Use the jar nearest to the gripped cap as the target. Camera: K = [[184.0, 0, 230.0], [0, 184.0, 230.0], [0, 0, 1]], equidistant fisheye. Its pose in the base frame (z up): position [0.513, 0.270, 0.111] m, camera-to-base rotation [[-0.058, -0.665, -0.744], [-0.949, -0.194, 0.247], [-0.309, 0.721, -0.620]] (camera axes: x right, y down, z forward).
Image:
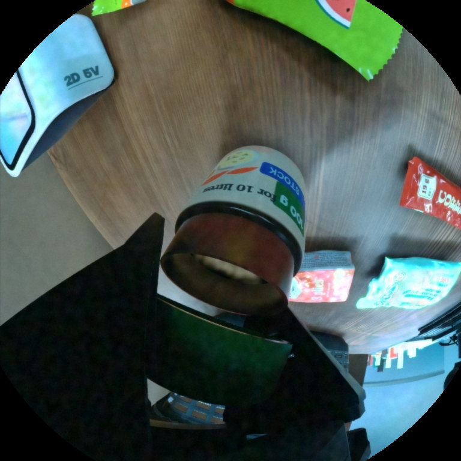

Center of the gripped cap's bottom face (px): (209, 317)
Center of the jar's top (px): (220, 291)
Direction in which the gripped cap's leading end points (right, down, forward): [0.34, -0.83, 0.43]
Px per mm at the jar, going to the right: 2.3
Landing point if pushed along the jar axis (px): (220, 289)
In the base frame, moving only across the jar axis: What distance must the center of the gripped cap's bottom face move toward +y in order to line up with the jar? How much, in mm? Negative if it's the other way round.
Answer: +0.4
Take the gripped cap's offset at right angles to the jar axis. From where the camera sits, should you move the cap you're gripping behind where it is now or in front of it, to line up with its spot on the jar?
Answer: Behind
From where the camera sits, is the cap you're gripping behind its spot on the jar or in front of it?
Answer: In front
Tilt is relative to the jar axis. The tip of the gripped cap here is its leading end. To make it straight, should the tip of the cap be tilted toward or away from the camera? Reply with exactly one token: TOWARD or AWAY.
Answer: AWAY
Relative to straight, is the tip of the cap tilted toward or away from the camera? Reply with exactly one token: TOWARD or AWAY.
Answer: TOWARD
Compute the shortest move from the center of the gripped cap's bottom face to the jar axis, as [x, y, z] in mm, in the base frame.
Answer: [-2.9, 0.4, 0.0]
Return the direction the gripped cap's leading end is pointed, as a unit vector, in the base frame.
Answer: [0.21, -0.06, -0.98]
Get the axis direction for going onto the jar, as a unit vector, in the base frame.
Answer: [0.00, 0.00, -1.00]
